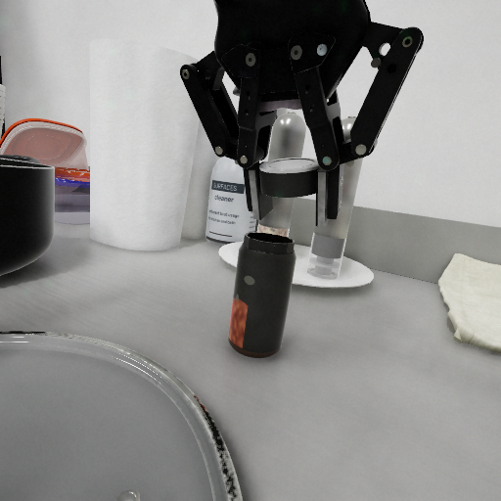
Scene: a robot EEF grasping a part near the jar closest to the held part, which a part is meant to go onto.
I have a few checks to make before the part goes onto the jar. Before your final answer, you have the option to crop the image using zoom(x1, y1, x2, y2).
zoom(210, 150, 340, 280)
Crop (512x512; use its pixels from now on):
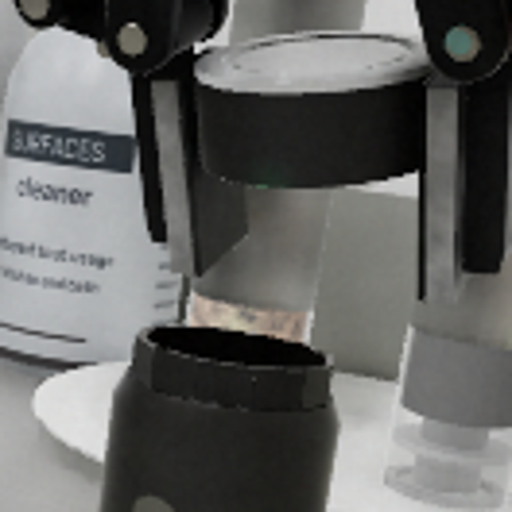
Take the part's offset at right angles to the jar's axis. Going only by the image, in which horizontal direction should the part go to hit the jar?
Leftward
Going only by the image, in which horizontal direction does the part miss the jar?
Rightward
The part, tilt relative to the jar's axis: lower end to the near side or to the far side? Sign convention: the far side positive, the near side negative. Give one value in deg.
14
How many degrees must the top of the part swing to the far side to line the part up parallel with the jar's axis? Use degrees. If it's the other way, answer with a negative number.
14
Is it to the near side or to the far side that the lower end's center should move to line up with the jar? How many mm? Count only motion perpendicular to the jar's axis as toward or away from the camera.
Unclear from this view: probably between 7.0 mm to the near side and 10.0 mm to the far side. I'd look again from closer, or from another side.
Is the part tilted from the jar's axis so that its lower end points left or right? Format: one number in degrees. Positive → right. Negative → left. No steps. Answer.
10
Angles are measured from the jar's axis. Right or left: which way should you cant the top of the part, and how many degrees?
Right, 10 degrees
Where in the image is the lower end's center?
[322, 153]
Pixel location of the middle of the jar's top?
[235, 346]
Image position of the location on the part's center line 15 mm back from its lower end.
[320, 64]
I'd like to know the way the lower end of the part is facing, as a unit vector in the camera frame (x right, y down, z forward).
[0.08, 0.89, 0.44]
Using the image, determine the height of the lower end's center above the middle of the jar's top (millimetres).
35.0 mm
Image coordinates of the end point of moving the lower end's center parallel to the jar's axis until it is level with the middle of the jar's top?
[290, 352]
